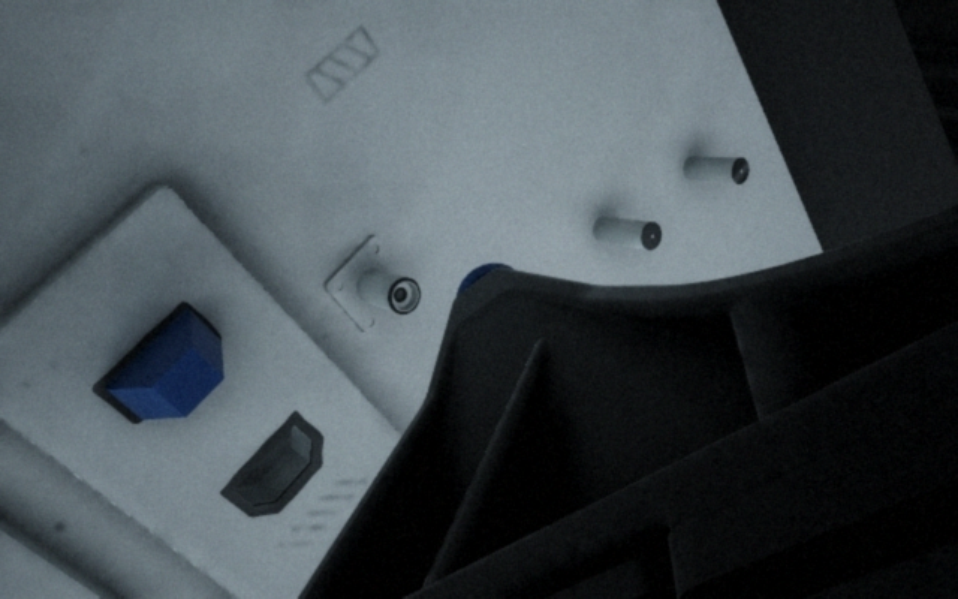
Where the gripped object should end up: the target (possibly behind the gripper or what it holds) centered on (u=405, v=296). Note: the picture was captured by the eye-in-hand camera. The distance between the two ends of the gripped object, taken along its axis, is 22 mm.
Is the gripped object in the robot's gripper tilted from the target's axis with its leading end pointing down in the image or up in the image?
up

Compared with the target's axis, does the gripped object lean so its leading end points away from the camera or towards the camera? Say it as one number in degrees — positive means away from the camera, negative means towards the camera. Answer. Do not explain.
12

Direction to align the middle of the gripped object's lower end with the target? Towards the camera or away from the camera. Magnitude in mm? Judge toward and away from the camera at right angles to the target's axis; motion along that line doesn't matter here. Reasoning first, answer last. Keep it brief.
Leading end at (490, 296), target at (405, 296)
Gap along the axis ≈ 28.5 mm
Pushed straight on, it lands at (414, 275)
Its miss has a component of 2.2 px away from the camera
Scale that way ≈ 3.82 px/mm
Offset = 2.2 / 3.82 = 0.6 mm
Answer: 0.6 mm towards

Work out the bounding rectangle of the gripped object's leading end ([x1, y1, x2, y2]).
[455, 261, 524, 329]

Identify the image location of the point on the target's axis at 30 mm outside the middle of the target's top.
(484, 321)

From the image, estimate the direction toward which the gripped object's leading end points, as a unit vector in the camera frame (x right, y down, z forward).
[-0.30, -0.38, 0.87]

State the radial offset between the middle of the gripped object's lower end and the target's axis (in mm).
5.1
